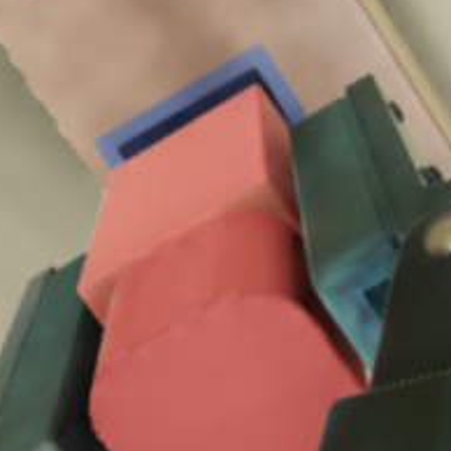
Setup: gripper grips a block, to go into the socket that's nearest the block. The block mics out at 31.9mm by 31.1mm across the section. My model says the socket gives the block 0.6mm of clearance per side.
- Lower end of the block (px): (230, 197)
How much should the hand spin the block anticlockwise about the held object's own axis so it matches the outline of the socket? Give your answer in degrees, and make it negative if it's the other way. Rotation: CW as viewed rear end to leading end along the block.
0.7
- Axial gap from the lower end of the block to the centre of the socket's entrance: 12.1 mm
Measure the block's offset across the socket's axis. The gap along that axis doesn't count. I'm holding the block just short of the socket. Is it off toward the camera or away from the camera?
It's off toward the camera.
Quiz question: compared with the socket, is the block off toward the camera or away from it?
Toward it
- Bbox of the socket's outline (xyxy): [115, 65, 347, 283]
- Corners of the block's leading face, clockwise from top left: (108, 171), (257, 81), (350, 223), (205, 306)
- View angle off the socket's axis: 24.6°
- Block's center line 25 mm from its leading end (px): (232, 270)
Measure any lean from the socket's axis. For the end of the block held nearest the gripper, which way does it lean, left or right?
right
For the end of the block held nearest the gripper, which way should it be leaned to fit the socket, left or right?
left
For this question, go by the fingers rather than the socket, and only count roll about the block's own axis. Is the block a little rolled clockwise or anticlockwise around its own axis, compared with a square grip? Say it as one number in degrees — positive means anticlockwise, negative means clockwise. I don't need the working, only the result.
-0.7
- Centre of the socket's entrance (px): (230, 177)
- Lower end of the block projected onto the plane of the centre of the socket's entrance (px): (238, 170)
